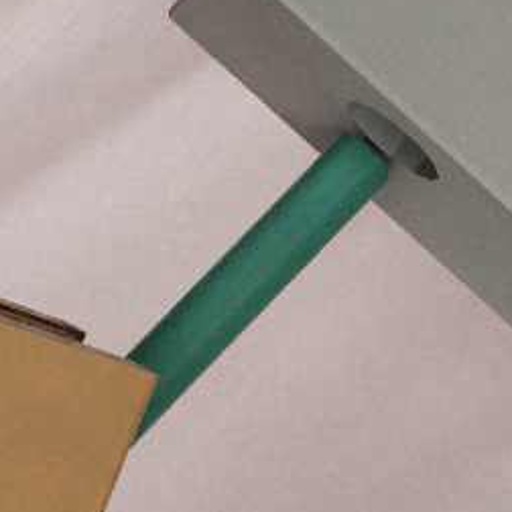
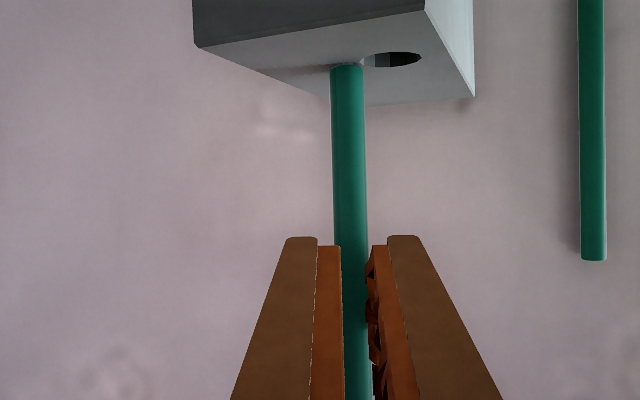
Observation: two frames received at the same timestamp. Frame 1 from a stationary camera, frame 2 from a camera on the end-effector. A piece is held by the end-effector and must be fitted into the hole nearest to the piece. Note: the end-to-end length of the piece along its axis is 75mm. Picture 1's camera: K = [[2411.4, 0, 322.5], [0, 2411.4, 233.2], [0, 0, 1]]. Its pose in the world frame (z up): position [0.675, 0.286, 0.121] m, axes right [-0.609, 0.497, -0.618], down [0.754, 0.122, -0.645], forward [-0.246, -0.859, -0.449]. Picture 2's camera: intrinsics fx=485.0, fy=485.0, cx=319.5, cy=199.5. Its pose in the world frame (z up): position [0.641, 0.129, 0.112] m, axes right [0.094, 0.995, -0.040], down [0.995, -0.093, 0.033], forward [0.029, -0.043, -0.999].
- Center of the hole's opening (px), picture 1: (392, 140)
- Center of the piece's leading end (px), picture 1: (367, 153)
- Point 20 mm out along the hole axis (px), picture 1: (214, 349)
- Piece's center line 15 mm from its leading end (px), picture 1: (230, 295)
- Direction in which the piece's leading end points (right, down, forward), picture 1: [0.68, -0.70, 0.22]
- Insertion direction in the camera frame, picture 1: [0.64, -0.75, 0.19]
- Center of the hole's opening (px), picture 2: (390, 60)
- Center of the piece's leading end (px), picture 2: (346, 68)
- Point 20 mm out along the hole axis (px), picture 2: (394, 202)
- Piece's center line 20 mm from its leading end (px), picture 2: (349, 206)
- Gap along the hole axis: 0 mm
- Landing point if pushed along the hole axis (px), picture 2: (345, 66)
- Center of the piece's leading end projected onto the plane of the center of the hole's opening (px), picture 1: (370, 150)
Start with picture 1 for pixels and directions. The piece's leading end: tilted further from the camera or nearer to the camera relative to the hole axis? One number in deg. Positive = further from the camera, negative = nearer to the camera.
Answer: 1
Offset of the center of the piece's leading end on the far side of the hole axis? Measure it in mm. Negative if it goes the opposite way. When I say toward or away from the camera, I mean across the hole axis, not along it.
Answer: 7
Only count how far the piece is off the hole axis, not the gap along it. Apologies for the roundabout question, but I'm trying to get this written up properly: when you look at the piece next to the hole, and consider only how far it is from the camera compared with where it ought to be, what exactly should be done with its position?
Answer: Move it closer to the camera
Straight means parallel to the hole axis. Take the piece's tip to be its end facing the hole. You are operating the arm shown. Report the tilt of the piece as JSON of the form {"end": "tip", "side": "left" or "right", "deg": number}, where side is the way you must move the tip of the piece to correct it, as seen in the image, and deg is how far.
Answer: {"end": "tip", "side": "left", "deg": 3}
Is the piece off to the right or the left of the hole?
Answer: It's off to the left.
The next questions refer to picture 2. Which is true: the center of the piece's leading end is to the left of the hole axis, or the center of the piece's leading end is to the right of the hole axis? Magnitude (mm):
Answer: Left, 6 mm
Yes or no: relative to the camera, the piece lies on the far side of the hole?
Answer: Yes
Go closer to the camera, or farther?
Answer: Closer.
